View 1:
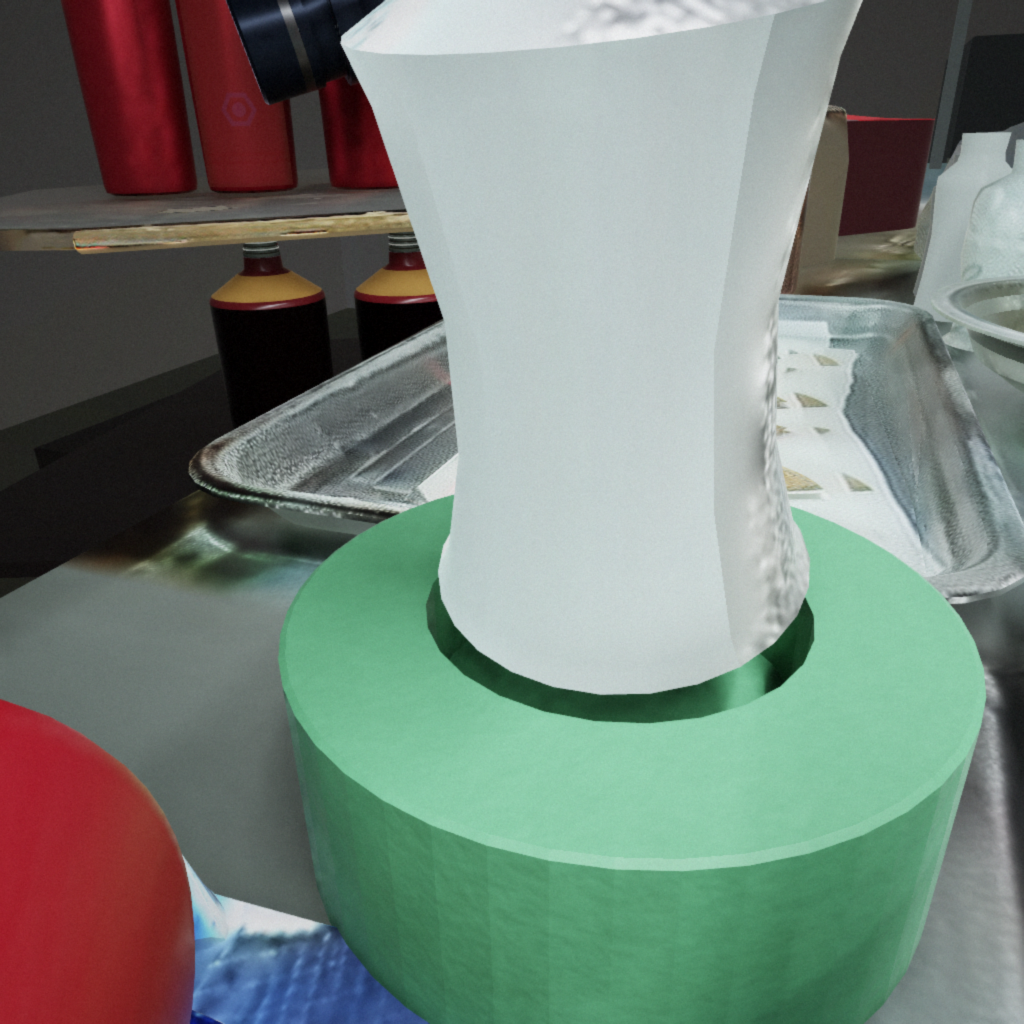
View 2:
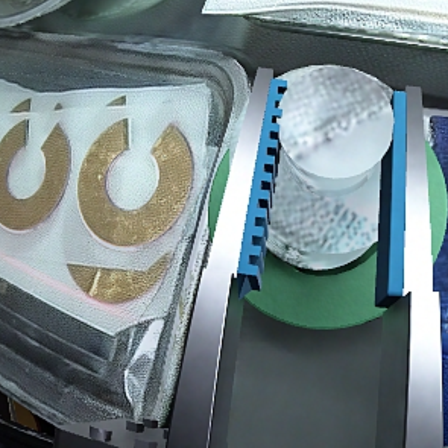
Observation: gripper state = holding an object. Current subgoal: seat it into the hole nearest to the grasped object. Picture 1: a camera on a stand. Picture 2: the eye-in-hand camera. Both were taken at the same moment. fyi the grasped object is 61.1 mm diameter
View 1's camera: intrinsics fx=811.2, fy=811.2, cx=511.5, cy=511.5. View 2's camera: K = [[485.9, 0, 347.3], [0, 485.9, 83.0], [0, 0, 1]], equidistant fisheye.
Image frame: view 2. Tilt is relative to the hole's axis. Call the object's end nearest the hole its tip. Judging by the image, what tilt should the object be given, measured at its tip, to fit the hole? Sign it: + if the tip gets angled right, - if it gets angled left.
13°

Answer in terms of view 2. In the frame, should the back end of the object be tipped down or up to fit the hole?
up
